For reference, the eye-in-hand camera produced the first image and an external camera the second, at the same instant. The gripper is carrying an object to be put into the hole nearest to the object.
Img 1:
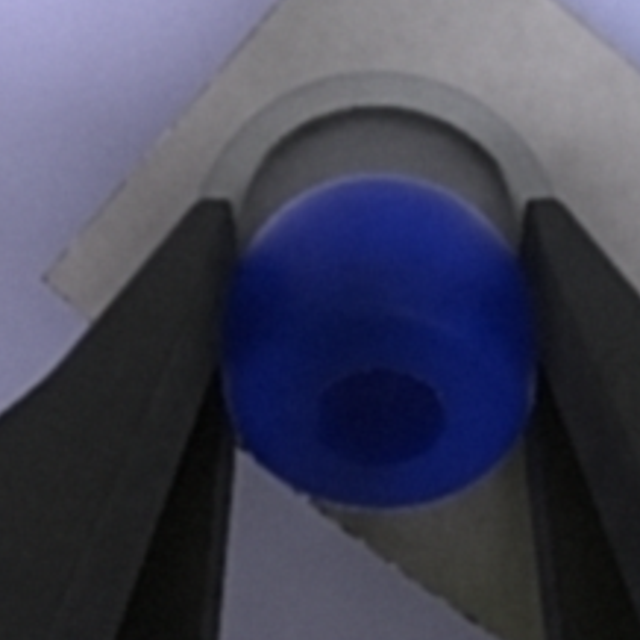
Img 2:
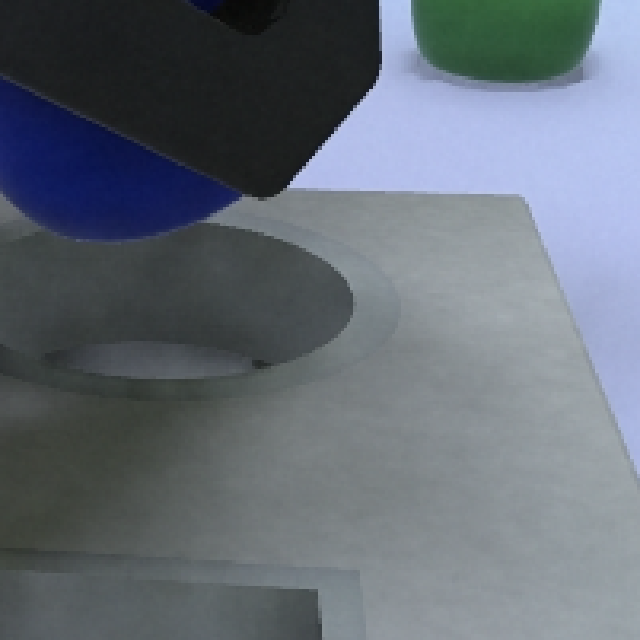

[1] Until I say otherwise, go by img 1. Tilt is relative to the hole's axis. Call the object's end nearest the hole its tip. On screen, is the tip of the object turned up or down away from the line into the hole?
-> up
